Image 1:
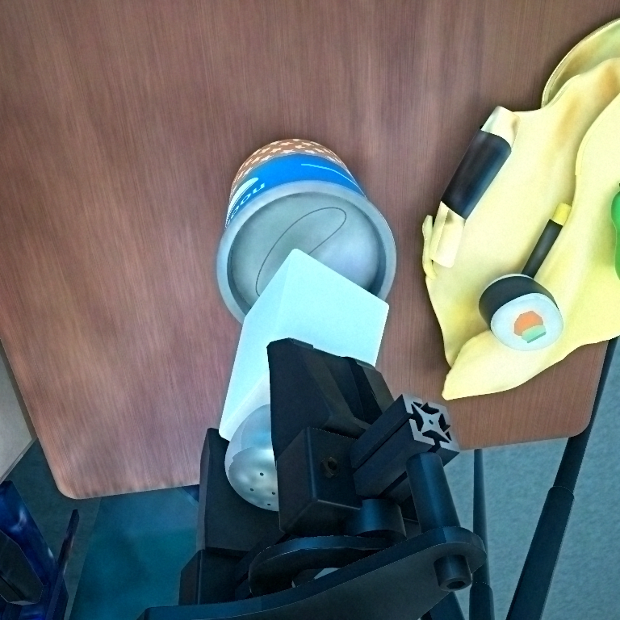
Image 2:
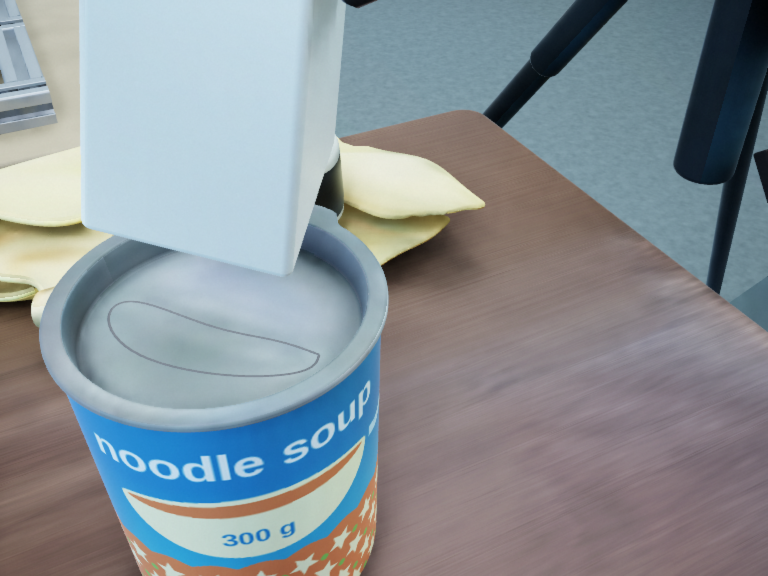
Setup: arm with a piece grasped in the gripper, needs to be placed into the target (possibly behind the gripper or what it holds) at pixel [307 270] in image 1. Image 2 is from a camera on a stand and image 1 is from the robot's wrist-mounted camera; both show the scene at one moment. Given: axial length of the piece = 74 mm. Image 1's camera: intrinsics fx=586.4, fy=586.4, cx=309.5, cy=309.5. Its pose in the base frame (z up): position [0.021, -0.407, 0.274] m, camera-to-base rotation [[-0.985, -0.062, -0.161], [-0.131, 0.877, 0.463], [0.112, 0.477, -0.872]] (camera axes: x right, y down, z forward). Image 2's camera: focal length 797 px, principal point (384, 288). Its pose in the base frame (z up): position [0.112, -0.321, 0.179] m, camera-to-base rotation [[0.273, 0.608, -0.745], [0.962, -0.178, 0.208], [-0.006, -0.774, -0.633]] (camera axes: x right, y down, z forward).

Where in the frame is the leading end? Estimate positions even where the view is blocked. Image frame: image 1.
(315, 311)
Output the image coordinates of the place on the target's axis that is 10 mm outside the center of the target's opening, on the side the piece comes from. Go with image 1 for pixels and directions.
(310, 282)
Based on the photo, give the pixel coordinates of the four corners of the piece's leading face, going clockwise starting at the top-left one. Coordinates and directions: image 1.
(295, 244), (391, 303), (332, 368), (243, 317)
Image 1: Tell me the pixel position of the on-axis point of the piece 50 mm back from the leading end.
(289, 418)
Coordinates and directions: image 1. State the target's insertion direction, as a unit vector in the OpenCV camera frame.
[-0.11, -0.48, 0.87]
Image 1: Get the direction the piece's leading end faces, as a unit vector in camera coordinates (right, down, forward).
[0.14, -0.56, 0.81]
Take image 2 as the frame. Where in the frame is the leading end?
(218, 182)
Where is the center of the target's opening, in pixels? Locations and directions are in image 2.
(218, 295)
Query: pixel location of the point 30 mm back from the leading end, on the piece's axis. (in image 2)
(224, 35)
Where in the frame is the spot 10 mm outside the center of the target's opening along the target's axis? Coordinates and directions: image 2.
(210, 254)
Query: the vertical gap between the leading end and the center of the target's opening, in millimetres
24.9 mm
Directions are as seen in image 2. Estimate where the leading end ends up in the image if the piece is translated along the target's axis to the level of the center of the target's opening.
(235, 291)
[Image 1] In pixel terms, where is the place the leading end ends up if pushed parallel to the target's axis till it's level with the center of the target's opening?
(307, 278)
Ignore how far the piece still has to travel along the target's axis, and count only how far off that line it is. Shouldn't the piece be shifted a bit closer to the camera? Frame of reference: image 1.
Yes
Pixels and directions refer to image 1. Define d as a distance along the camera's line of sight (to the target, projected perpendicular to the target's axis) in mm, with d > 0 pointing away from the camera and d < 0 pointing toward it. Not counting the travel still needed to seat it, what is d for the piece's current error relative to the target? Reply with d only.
3.3
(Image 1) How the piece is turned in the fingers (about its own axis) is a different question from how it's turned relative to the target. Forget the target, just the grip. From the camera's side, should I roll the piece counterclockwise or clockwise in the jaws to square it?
counterclockwise
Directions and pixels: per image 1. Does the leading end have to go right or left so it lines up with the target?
Right
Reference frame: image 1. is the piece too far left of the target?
yes
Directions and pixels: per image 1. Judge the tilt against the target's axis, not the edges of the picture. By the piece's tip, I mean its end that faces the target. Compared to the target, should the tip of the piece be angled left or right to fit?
Left.
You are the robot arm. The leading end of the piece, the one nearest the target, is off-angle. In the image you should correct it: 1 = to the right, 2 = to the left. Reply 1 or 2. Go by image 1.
2
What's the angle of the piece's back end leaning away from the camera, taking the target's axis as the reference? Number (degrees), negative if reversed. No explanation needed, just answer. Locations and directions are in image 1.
+3
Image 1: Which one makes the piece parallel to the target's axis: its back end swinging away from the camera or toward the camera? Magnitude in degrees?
Toward, 3°
